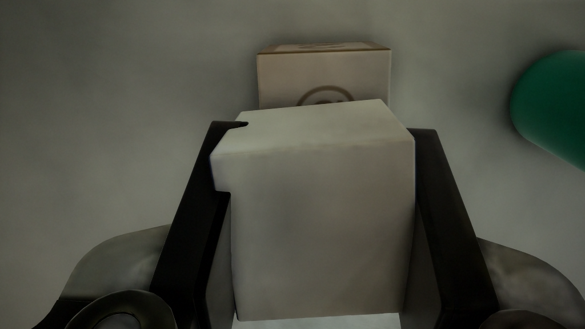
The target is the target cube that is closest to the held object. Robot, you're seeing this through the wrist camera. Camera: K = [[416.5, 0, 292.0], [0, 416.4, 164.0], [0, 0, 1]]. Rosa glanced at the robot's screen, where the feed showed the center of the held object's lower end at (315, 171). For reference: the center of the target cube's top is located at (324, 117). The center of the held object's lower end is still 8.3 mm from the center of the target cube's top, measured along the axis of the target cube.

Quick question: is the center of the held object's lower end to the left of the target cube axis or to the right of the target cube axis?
left
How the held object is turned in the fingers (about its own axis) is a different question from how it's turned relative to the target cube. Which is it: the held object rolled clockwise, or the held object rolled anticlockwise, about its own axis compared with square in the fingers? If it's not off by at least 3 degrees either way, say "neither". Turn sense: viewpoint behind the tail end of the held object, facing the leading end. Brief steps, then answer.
Across its leading end, its midline runs from (248, 176) to (384, 165)
Square in the fingers, that would run from (248, 168) to (383, 173)
So it's rolled about 7° anticlockwise
=> anticlockwise
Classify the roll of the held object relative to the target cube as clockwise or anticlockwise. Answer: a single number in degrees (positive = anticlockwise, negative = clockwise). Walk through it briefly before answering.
Across its leading end, its midline runs from (248, 176) to (384, 165)
Matched to the target cube, that would run from (248, 172) to (384, 169)
So it's rolled about 4° anticlockwise
=> 4
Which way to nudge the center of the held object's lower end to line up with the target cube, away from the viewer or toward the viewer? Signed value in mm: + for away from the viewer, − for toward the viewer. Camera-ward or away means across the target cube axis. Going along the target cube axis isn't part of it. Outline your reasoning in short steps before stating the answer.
Leading end at (315, 171), target cube at (324, 117)
Gap along the axis ≈ 8.3 mm
Pushed straight on, it lands at (315, 159)
Its miss has a component of 40.7 px away from the viewer
Scale that way ≈ 4.06 px/mm
Offset = 40.7 / 4.06 = 10.0 mm
=> -10.0
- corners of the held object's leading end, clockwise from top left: (239, 111), (382, 97), (385, 226), (257, 235)
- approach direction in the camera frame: [0.04, -0.34, 0.94]
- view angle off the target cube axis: 13 degrees
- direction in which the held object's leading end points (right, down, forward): [0.04, -0.33, 0.94]
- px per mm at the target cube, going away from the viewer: 4.2
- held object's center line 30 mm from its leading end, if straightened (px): (318, 239)
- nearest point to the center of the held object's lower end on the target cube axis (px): (325, 126)
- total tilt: 0 degrees
